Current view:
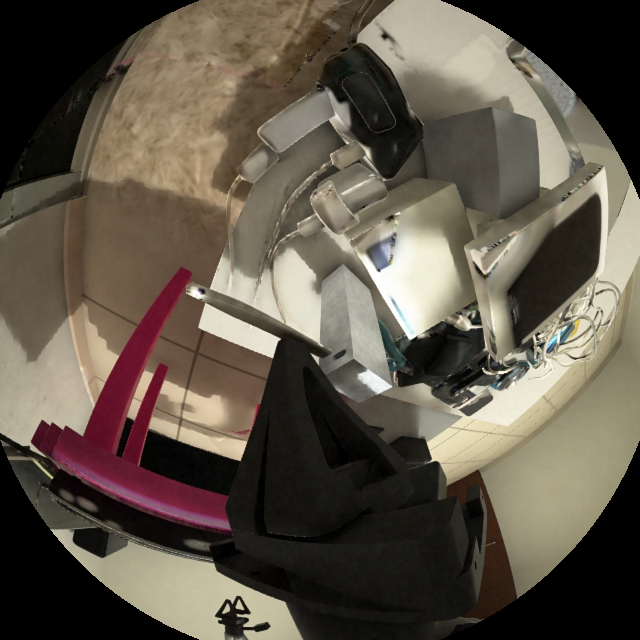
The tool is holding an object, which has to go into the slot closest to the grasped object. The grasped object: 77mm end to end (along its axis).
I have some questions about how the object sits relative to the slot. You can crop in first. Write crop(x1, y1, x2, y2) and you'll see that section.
crop(270, 300, 370, 400)
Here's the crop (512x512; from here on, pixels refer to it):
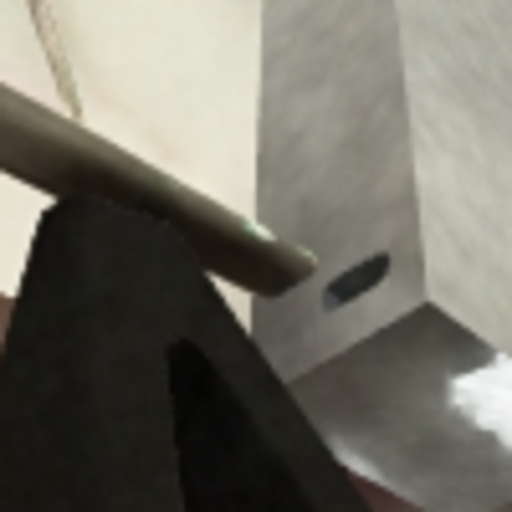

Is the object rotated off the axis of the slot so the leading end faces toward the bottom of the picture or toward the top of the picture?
up

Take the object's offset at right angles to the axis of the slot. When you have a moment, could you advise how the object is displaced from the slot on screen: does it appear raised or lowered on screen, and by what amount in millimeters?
Lowered, 3.3 mm

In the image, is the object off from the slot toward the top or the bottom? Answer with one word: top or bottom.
bottom

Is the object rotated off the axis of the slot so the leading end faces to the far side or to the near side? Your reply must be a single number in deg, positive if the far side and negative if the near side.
+5

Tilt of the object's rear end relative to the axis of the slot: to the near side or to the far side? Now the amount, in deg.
5° to the near side

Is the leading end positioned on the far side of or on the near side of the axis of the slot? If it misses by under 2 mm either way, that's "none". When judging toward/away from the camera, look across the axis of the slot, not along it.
far side

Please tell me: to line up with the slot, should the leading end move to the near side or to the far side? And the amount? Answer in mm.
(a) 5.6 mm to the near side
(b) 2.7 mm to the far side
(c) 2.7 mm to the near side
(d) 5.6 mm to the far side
a

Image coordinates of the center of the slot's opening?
(355, 281)

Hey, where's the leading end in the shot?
(297, 281)

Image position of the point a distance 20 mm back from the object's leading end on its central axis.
(142, 208)

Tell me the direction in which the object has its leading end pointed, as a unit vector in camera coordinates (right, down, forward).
[0.74, 0.42, 0.52]

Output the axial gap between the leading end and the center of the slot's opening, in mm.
2.2

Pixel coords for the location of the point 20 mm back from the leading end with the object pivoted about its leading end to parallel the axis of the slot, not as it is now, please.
(150, 179)

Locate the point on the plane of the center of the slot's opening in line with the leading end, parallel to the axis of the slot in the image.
(311, 291)

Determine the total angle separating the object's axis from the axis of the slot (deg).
9
